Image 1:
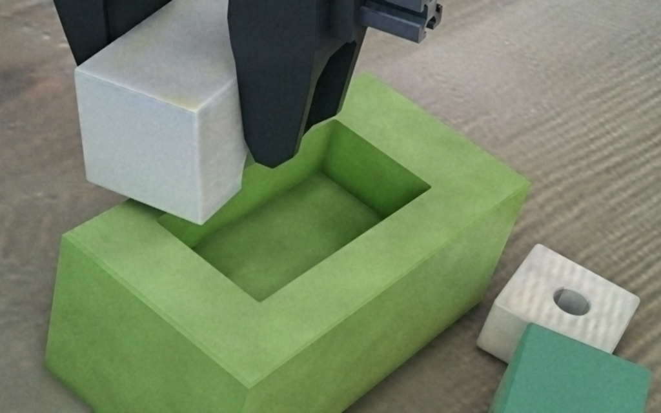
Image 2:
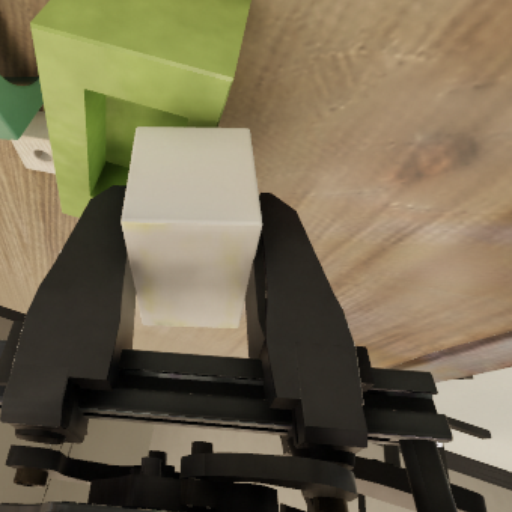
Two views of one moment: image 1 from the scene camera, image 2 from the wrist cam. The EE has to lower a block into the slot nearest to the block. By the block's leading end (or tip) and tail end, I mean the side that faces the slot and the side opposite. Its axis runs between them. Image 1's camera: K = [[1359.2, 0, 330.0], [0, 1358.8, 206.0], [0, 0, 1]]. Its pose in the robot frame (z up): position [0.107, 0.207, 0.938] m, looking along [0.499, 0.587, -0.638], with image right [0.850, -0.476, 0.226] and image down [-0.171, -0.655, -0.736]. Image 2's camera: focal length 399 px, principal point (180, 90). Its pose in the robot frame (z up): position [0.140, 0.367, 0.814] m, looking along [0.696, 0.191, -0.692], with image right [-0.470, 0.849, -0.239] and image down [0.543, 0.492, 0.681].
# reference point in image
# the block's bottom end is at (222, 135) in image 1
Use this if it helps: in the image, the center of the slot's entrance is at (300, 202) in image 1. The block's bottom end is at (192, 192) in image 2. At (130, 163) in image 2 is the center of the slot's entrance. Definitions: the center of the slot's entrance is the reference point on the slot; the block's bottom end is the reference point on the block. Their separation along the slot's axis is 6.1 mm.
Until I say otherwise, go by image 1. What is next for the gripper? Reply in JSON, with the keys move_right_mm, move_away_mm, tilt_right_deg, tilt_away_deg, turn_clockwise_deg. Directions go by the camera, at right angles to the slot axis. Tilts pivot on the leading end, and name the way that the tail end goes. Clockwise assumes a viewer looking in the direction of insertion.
{"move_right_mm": 20.8, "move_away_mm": -9.1, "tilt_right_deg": 12, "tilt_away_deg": -2, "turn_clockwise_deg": 9}
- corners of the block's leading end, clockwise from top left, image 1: (85, 182), (241, 57), (347, 92), (201, 228)
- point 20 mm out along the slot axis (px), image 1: (319, 134)
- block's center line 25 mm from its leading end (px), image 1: (220, 39)
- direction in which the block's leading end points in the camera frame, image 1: [-0.02, 0.80, 0.61]
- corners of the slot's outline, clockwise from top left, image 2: (83, 88), (188, 117), (164, 218), (89, 196)
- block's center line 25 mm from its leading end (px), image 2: (190, 271)
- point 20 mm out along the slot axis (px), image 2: (109, 217)
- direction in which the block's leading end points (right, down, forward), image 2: [0.03, -0.66, 0.75]
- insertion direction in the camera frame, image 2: [0.24, -0.68, 0.69]
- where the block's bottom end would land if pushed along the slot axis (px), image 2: (196, 176)
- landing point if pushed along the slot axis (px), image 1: (218, 155)

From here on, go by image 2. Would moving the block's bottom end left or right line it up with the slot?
left

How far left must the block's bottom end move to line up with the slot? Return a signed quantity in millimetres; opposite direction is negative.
22

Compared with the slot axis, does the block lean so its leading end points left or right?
left

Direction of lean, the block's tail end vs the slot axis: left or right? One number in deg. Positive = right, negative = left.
11.0

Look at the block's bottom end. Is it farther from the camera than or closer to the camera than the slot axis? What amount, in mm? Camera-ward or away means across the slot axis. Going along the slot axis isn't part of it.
closer, 5 mm
